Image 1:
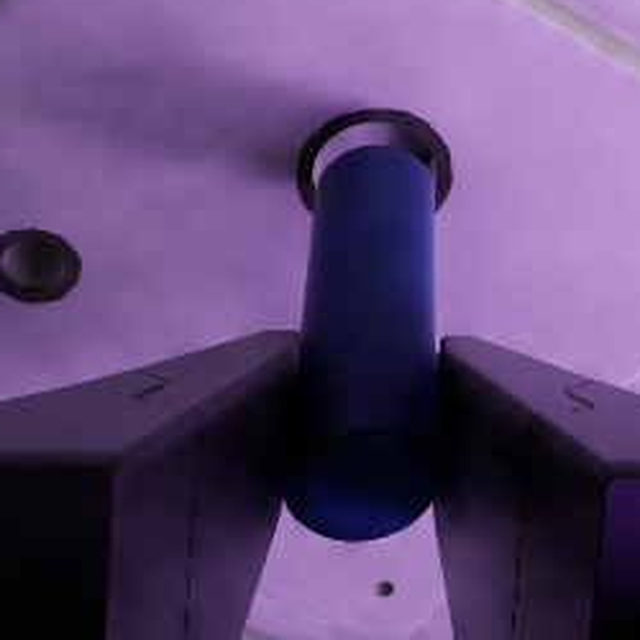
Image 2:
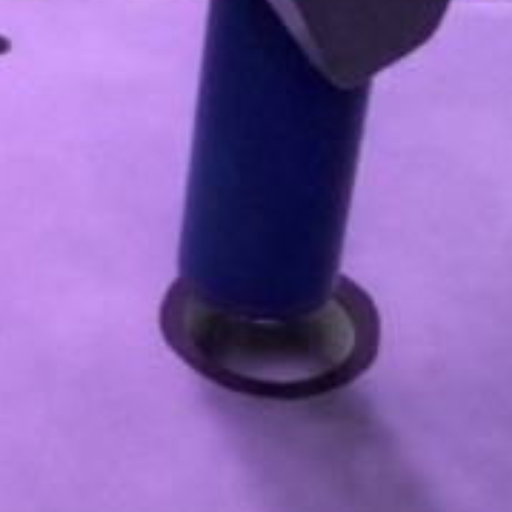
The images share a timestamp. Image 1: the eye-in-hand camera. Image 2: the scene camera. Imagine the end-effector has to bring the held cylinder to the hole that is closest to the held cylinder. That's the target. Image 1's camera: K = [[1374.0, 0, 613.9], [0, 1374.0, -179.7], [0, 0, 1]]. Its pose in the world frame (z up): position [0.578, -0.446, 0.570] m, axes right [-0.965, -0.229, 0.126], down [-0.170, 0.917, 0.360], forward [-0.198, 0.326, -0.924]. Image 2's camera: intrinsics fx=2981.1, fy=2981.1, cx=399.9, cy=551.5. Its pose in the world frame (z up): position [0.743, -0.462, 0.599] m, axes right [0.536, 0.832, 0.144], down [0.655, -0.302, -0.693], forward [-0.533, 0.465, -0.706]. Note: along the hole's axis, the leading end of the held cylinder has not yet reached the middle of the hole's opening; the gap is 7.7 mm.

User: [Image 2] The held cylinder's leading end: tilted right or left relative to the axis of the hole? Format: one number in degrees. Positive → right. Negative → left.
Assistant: 0
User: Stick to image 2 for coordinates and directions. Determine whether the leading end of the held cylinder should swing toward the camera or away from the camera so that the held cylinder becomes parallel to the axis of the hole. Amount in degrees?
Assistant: 1 degree away
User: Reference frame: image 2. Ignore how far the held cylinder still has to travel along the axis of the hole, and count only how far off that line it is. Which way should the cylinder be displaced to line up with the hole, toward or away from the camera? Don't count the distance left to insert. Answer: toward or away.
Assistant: away
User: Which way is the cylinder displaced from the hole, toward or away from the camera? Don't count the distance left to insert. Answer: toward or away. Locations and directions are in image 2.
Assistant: toward
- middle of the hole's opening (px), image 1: (374, 174)
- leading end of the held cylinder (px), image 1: (375, 191)
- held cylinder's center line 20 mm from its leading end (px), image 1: (370, 293)
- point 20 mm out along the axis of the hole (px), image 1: (369, 267)
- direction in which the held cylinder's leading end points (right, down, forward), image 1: [-0.13, -0.37, 0.92]
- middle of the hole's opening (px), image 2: (270, 323)
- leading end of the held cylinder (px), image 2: (256, 271)
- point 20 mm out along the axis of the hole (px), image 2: (294, 164)
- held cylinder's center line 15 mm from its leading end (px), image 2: (275, 148)
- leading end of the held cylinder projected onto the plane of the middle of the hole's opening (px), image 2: (248, 330)
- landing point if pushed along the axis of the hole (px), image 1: (377, 158)
